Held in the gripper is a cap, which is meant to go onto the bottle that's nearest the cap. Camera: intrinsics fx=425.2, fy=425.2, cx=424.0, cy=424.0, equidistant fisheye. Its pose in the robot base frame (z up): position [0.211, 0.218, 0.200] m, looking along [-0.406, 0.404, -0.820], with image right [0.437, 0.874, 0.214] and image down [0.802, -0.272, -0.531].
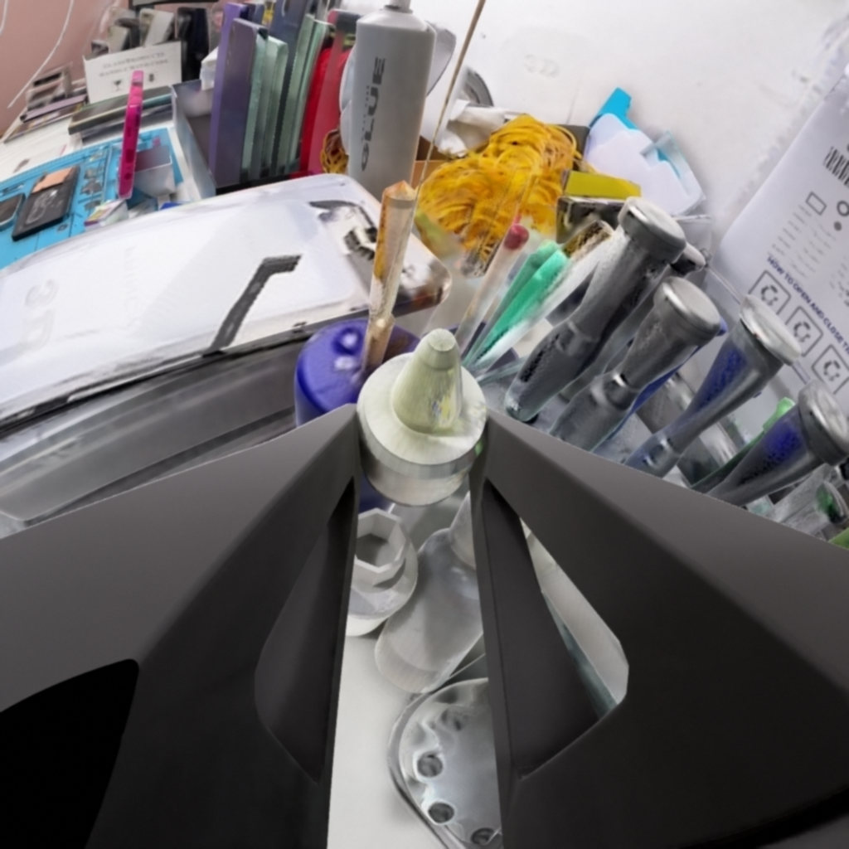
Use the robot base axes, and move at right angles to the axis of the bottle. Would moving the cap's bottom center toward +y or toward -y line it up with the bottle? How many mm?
-y, 6.6 mm

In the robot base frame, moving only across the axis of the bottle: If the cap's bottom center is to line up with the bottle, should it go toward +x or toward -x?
+x

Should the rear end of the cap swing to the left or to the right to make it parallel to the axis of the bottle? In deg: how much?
right, 4°

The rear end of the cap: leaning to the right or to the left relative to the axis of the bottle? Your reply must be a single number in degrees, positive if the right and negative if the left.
-4

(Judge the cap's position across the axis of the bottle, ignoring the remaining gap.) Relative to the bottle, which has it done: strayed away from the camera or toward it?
away

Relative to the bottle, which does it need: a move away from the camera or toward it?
toward

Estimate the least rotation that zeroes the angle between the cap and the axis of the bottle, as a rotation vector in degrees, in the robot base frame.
[-9, -3, 0]

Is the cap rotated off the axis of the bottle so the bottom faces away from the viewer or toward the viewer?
away

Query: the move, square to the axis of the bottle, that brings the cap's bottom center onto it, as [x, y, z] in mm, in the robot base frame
[6.0, -6.6, 0.0]
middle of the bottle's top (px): [377, 539]
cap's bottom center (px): [413, 455]
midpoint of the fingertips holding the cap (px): [417, 435]
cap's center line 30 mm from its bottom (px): [428, 375]
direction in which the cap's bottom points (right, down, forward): [-0.09, 0.44, 0.89]
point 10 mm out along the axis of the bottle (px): [381, 528]
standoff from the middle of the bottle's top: 33.1 mm
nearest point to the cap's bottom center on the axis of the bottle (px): [396, 490]
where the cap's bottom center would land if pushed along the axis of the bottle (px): [390, 511]
